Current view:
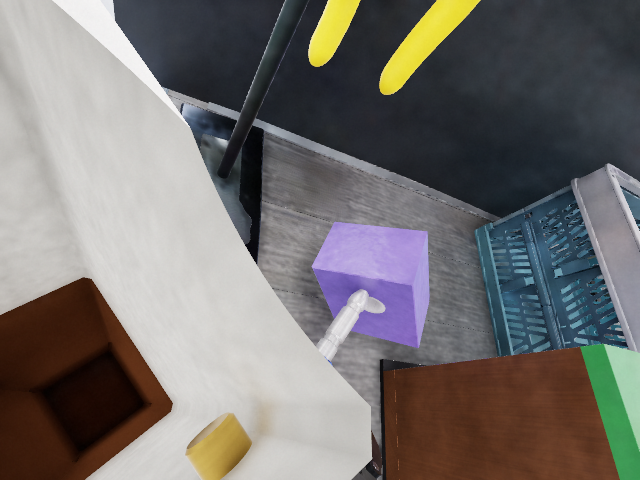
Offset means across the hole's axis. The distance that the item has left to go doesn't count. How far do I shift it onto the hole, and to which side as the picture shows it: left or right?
6.8 mm to the right

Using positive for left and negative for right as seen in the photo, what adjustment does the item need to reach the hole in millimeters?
-6.8 mm

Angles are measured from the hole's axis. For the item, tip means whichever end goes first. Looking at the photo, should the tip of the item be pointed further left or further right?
It should be pointed further left.

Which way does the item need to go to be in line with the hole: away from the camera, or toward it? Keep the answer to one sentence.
It needs to go away from the camera.

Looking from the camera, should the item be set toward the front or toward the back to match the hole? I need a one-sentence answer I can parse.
It should be set toward the back.

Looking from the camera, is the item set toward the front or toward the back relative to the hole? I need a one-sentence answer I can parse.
It is set toward the front.
